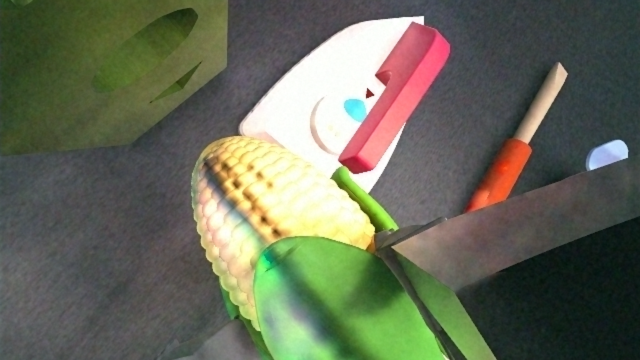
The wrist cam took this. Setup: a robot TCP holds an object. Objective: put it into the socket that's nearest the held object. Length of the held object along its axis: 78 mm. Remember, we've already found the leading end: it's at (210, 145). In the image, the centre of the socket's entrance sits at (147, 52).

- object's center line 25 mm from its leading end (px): (274, 223)
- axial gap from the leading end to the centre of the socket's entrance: 25.3 mm
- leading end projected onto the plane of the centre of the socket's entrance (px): (133, 60)
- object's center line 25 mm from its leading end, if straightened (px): (276, 218)
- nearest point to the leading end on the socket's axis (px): (221, 135)
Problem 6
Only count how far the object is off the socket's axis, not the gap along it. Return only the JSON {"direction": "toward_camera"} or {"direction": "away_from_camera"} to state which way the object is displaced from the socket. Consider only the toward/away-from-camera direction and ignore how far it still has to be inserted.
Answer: {"direction": "toward_camera"}
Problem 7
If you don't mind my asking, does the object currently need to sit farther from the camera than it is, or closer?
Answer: farther
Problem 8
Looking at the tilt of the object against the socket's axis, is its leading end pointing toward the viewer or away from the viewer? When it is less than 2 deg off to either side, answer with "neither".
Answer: away
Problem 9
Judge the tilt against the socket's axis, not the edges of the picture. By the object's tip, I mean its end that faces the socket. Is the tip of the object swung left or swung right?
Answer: It's swung right.
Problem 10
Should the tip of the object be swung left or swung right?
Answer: It should be swung left.
